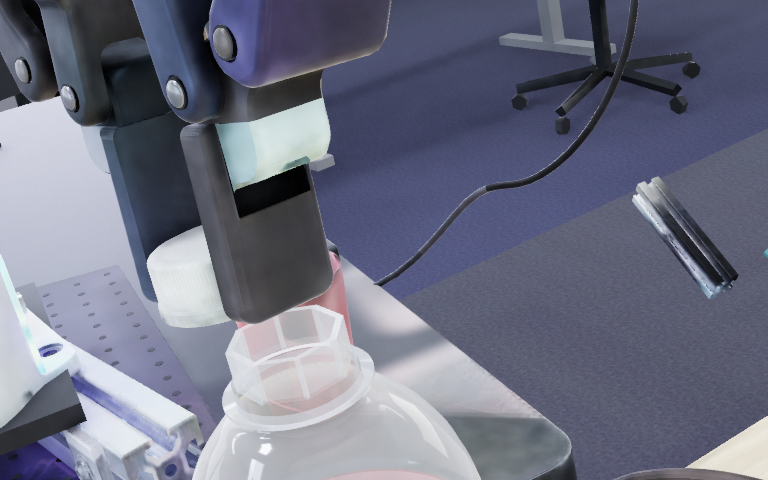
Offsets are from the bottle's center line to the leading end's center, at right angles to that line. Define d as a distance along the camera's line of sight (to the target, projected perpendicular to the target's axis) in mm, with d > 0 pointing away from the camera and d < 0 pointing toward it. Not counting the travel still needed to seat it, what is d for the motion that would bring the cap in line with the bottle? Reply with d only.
-10.8
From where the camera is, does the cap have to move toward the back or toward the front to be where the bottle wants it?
front
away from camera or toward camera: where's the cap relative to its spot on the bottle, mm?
away from camera, 10.8 mm
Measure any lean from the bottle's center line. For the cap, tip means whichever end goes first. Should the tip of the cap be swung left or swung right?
It should be swung left.
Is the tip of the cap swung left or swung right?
It's swung right.
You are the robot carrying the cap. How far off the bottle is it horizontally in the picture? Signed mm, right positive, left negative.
-7.7 mm
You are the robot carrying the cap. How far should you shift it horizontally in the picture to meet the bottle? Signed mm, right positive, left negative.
+7.7 mm
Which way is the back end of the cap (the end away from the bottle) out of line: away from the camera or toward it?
Away from the camera
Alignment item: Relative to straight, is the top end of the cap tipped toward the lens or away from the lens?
The top end is tipped 4.9° away from the lens.
